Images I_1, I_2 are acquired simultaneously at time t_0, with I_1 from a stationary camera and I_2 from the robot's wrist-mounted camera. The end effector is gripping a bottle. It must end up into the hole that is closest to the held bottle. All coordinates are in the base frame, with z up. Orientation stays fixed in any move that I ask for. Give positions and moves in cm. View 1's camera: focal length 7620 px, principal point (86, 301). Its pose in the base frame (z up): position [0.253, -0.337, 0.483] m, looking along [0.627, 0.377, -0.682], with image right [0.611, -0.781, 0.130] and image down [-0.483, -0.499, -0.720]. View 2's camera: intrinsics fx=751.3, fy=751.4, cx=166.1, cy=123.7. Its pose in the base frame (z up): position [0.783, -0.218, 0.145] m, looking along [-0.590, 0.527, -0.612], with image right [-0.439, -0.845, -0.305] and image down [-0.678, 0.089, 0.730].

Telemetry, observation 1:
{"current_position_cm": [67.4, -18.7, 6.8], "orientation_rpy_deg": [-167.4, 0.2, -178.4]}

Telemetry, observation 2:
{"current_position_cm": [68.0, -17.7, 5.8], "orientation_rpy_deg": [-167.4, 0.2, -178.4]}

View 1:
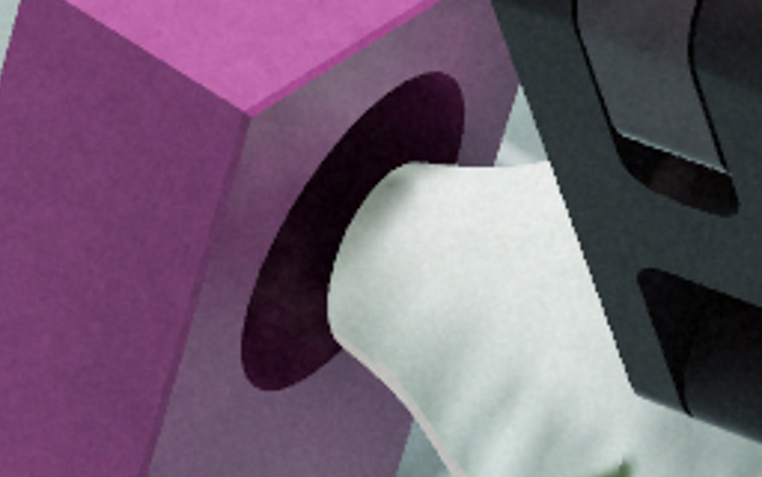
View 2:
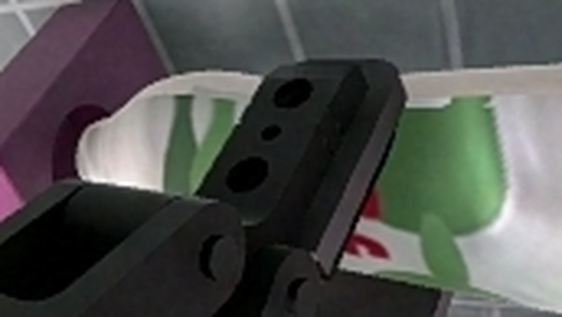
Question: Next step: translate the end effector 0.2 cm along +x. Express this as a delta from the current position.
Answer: [0.2, 0.0, 0.0]
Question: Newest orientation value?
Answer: [-167.4, 0.2, -178.4]
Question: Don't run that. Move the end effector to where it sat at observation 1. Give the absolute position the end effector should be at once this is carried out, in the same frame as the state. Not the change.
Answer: [67.4, -18.7, 6.8]
